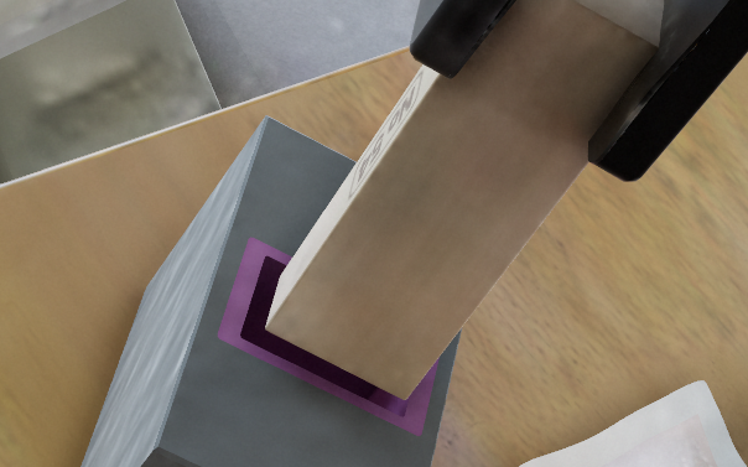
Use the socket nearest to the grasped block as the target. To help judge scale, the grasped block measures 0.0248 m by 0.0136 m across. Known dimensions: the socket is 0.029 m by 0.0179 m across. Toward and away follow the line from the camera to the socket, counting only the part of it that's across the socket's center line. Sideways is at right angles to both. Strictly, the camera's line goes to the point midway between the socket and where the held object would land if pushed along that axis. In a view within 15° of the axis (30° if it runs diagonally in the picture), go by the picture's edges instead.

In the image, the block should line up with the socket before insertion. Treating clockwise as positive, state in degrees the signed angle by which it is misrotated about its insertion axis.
+2°

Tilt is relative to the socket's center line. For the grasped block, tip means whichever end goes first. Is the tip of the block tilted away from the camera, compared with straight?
No

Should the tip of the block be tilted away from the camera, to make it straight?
Yes

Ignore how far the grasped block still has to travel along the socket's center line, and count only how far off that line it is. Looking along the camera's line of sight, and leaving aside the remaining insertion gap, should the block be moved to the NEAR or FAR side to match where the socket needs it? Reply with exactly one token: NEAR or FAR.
FAR

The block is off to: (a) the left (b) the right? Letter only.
b

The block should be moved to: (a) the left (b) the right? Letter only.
a
